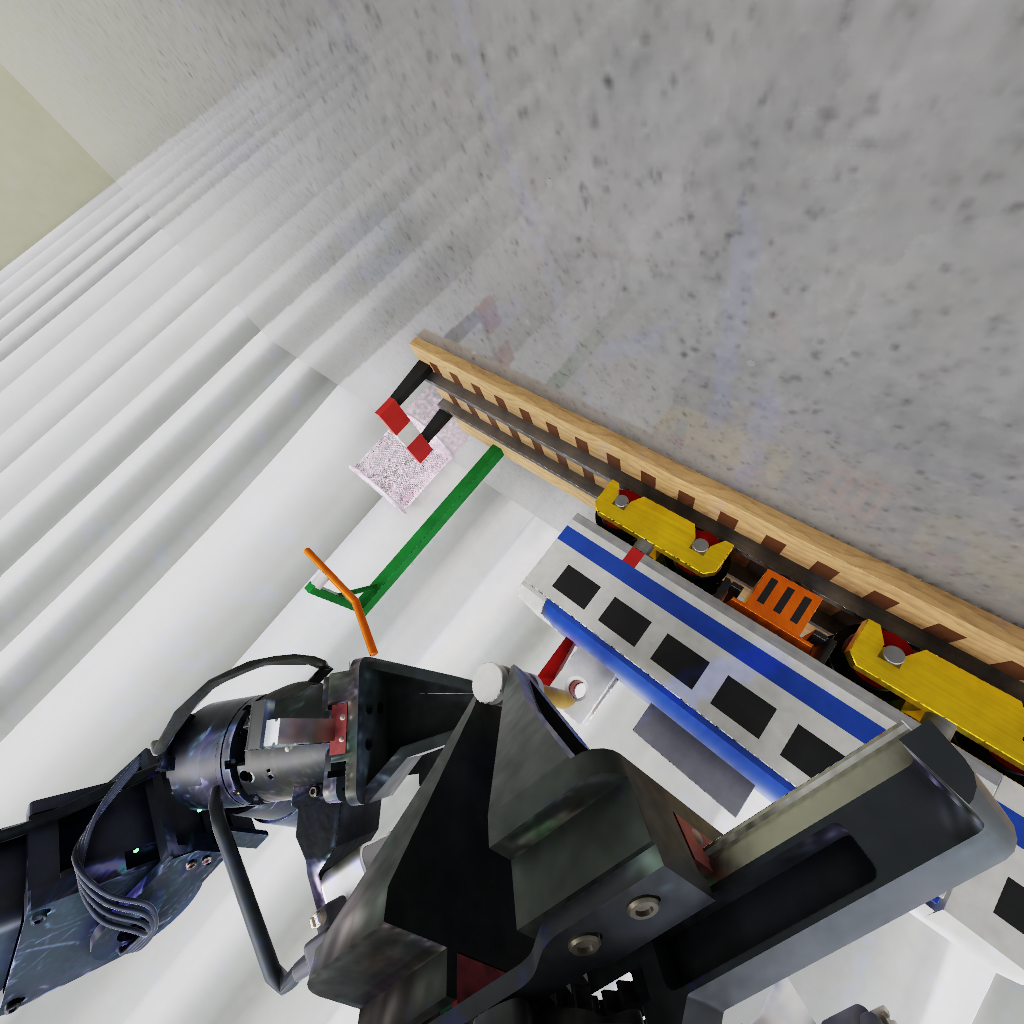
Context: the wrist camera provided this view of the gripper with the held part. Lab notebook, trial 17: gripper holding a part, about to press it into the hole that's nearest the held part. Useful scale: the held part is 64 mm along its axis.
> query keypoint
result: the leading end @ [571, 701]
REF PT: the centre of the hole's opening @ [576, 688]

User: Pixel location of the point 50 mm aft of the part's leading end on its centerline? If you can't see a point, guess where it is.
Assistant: [508, 687]
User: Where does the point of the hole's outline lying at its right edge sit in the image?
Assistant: [586, 688]
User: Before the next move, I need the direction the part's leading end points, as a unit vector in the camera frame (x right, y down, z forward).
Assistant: [0.58, 0.42, 0.70]
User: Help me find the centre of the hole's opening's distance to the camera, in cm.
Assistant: 22.8 cm
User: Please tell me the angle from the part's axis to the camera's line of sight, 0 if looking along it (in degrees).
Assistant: 29°
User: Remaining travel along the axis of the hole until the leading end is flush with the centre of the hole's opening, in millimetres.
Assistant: Hard to tell when looking along the axis: probably 0 to 24 mm. A side view would help.
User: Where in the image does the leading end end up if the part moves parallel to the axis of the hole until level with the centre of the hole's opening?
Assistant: [574, 702]
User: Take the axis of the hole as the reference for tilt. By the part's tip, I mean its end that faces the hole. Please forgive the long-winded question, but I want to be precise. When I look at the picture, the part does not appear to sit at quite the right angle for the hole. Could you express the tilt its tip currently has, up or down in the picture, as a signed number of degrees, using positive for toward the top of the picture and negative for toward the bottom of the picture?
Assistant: -3°
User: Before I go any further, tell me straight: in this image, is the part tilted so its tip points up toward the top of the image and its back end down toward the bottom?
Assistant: No
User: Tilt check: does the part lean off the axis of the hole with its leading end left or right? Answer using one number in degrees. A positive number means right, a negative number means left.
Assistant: +21
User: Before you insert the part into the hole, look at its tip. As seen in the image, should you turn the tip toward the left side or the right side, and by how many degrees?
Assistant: The left side, 21 degrees
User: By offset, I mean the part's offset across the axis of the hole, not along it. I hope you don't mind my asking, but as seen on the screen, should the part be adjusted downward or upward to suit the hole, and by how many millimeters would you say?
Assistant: Upward, 6 mm
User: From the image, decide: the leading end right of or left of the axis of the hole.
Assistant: left
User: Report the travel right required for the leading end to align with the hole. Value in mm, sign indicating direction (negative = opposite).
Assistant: +1
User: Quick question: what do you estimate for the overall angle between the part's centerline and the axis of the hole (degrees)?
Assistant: 21°
